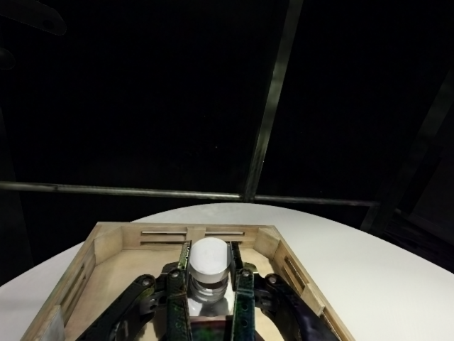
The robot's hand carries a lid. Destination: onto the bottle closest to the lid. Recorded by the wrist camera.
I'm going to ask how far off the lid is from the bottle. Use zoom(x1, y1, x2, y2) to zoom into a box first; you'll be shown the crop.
zoom(170, 210, 270, 310)
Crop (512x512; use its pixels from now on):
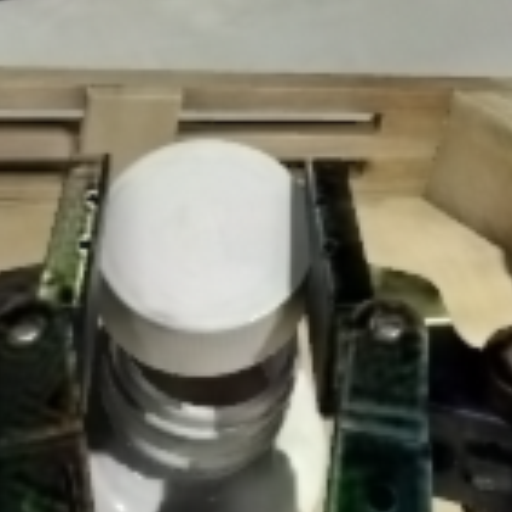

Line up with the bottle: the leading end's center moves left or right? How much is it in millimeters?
Right, 2.9 mm
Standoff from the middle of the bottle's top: 13.3 mm
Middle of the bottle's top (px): (207, 326)
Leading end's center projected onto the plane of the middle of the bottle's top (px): (192, 323)
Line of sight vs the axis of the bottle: 41°
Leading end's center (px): (203, 269)
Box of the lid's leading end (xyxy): [92, 180, 312, 378]
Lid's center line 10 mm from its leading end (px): (206, 230)

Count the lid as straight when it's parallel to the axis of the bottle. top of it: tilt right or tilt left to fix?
right

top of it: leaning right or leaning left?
left

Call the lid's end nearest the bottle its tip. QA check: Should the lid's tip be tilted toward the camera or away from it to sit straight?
The tip should be tilted 7° toward the camera.
